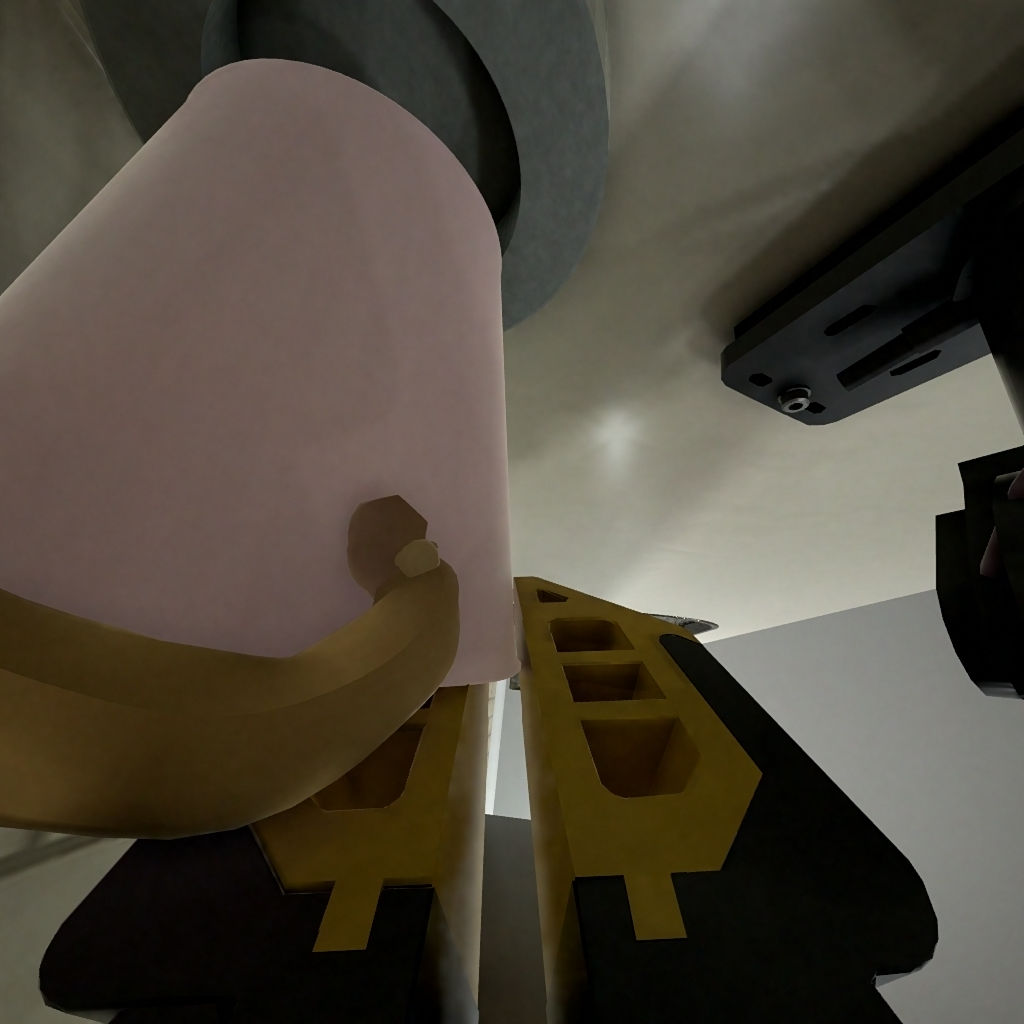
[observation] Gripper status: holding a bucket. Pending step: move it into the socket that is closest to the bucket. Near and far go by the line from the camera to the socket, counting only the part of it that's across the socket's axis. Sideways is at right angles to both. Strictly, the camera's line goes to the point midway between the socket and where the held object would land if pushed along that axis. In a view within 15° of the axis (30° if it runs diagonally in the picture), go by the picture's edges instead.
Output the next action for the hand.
Tilt the bucket's rear end 3° to the left and 7° nearer to the camera, pivoting on its leading end. Move the bucket 1.1 mm to the left and 1.8 mm further from the camera. Then push it straight in.
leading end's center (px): (358, 242)
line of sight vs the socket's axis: 36°
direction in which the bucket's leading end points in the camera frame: [0.13, -0.96, 0.25]
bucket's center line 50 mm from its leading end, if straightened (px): (298, 417)
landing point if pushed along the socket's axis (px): (380, 176)
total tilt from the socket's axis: 7°
